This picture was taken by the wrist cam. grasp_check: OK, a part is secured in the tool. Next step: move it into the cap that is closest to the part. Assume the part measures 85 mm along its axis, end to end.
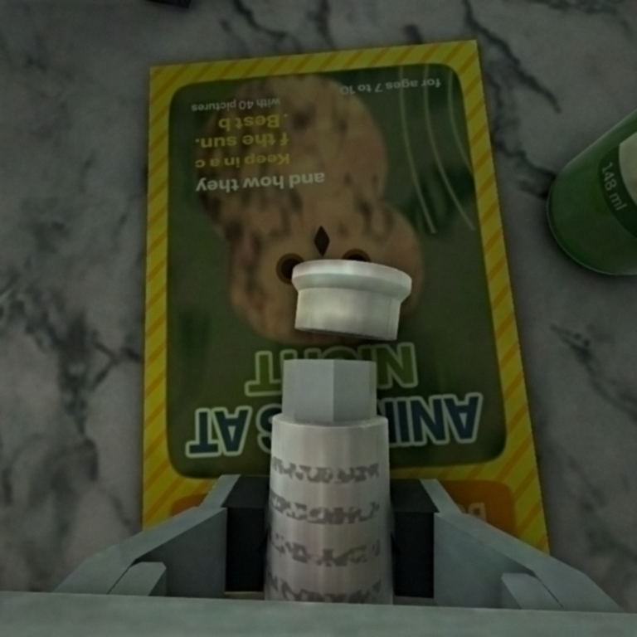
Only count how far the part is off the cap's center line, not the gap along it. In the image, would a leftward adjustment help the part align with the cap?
No
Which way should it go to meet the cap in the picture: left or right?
Right
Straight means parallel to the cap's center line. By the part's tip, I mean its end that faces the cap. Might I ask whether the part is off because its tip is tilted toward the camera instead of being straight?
No
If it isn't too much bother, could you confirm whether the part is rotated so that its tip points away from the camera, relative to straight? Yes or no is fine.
Yes
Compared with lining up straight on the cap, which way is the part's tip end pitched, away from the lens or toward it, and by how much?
Away from the lens, 5.1°
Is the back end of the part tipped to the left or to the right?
right
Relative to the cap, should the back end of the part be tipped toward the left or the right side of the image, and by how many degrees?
Toward the left side, 6.2 degrees
